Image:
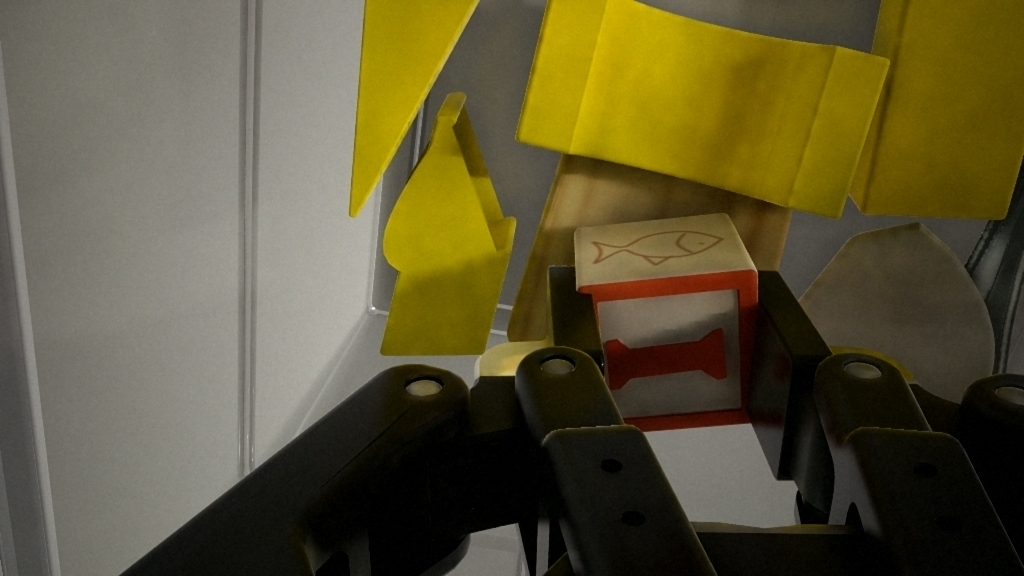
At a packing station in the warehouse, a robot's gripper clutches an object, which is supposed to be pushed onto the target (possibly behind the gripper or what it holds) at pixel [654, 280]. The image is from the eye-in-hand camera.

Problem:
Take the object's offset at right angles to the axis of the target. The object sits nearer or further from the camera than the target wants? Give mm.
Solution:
Nearer, 5.2 mm.
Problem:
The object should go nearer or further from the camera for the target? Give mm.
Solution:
Further, 5.2 mm.
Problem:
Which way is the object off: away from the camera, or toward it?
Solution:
toward
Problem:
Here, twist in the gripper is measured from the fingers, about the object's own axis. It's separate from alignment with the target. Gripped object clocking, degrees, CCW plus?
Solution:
+8°
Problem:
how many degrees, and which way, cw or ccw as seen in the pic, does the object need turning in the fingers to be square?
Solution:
8° cw
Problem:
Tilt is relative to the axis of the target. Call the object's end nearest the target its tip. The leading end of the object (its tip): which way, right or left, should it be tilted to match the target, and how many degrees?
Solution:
Right, 2°
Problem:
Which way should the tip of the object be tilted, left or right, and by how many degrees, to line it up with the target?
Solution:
Right, 2 degrees
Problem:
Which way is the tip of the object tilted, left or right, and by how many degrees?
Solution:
Left, 2 degrees
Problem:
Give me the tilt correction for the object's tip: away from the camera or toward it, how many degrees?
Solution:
Toward the camera, 4°
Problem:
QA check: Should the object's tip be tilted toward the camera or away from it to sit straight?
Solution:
The tip should be tilted 4° toward the camera.
